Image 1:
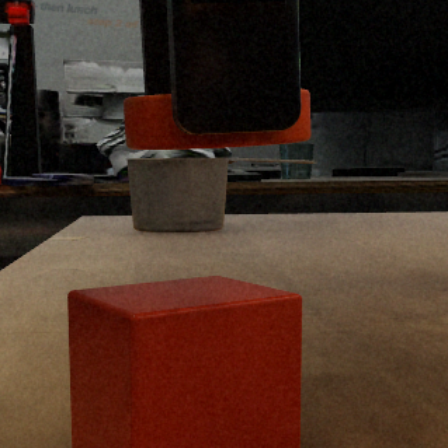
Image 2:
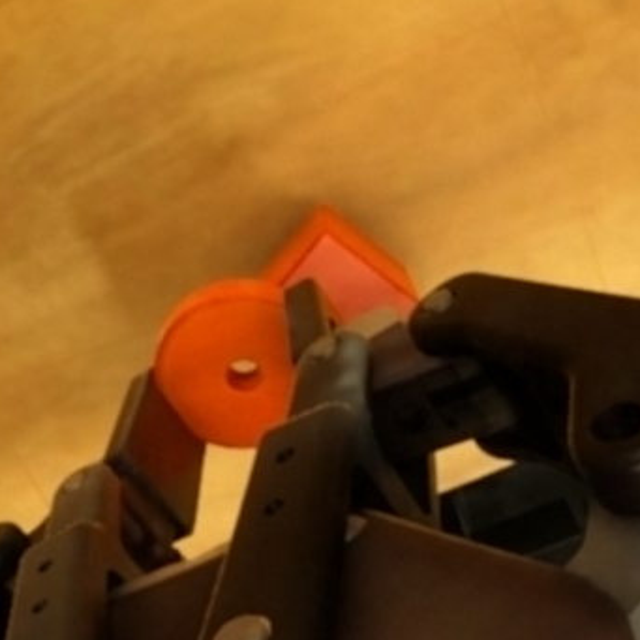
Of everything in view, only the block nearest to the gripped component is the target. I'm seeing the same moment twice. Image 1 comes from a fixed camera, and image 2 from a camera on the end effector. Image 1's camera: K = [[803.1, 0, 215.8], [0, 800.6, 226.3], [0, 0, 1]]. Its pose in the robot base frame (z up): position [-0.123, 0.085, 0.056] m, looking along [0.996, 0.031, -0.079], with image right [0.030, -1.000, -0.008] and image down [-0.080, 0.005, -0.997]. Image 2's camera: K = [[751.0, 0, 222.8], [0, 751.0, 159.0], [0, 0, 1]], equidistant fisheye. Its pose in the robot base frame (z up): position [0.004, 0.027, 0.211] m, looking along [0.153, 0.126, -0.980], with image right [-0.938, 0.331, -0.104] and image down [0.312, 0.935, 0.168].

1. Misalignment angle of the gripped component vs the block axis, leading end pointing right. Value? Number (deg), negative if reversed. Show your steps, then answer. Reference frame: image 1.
Leading end at (218, 144)
10 mm back along its center line: (216, 94)
If it were straight, that would be at (218, 94)
The difference has a component of 2.0 px left
At about 5.01 px/mm, that's 2.0 / 5.01 = 0.4 mm
Its back end leans asin(0.4 / 10) = 2° that way, so its leading end points right
=> 2
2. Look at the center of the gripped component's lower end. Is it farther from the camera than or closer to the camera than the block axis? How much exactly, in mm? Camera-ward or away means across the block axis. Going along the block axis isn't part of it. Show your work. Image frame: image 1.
Image 1: leading end at (218, 144), block at (182, 290)
Image 2: leading end at (241, 356), block at (339, 310)
Let g be the gap along the axis, d the offset away from image 1's camera, and s the offset to the right in image 1
s ≈ 7.1 mm
In image 1 it looks 29.4 mm out along the axis: 0.99 g + 0.16 d = 29.4
In image 2 it looks -22.5 mm across the axis (right is positive): -0.97 d - 0.23 s = -22.5
Solving: g = 26.2 mm, d = 21.5 mm
=> 21.5 mm farther
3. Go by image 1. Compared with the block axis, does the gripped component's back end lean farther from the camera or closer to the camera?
closer
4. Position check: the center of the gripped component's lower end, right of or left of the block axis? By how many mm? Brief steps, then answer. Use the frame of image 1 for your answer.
Leading end at (218, 144), block at (182, 290)
Gap along the axis ≈ 26.3 mm
Pushed straight on, it lands at (219, 273)
Its miss has a component of 37.4 px right
Scale that way ≈ 5.26 px/mm
Offset = 37.4 / 5.26 = 7.1 mm
=> 7.1 mm right
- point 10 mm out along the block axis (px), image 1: (181, 234)
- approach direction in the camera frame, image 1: [0.01, 1.00, 0.08]
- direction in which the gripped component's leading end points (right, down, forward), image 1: [0.05, 0.99, 0.14]
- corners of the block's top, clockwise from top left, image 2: (325, 228), (424, 306), (352, 385), (254, 312)
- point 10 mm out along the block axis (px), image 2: (341, 325)
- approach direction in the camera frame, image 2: [0.10, -0.17, 0.98]
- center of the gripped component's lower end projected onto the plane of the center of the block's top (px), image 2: (250, 313)
